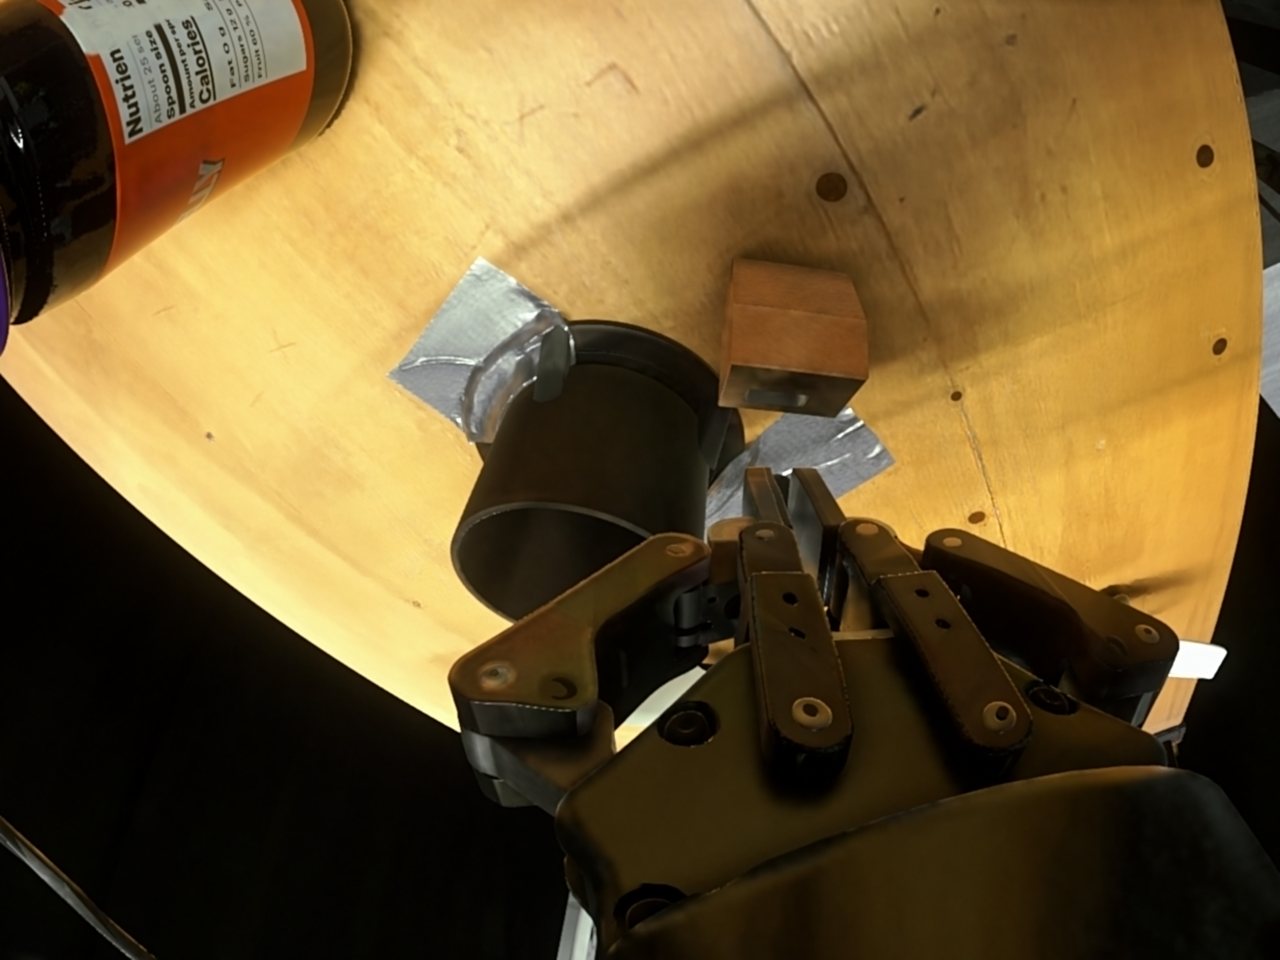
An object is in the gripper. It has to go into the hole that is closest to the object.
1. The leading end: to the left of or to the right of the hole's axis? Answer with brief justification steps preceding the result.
Leading end at (775, 475), hole at (775, 398)
Gap along the axis ≈ 19.2 mm
Pushed straight in, it lands at (778, 413)
Its miss has a component of 3.1 px to the right
Scale that way ≈ 3.42 px/mm
Offset = 3.1 / 3.42 = 0.9 mm
=> right

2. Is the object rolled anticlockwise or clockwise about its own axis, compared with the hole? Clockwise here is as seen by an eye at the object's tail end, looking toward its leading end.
anticlockwise

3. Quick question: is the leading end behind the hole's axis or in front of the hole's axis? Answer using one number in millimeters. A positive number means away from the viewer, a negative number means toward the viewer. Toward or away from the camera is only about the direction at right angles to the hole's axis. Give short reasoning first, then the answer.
Leading end at (775, 475), hole at (775, 398)
Gap along the axis ≈ 19.2 mm
Pushed straight in, it lands at (778, 413)
Its miss has a component of 14.5 px away from the viewer
Scale that way ≈ 1.24 px/mm
Offset = 14.5 / 1.24 = 11.7 mm
=> 11.7

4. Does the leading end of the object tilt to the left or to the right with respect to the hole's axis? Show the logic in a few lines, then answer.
Leading end at (775, 475)
10 mm back along its center line: (777, 508)
If it were straight, that would be at (773, 508)
The difference has a component of 3.2 px to the right
At about 3.47 px/mm, that's 3.2 / 3.47 = 0.9 mm
Its tail end leans asin(0.9 / 10) = 5° that way, so its leading end points to the left
=> left

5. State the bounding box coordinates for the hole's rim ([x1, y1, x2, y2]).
[745, 389, 806, 407]

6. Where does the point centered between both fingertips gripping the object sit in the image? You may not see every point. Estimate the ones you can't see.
(777, 498)

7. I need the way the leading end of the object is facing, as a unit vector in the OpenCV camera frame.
[0.01, -0.96, 0.27]
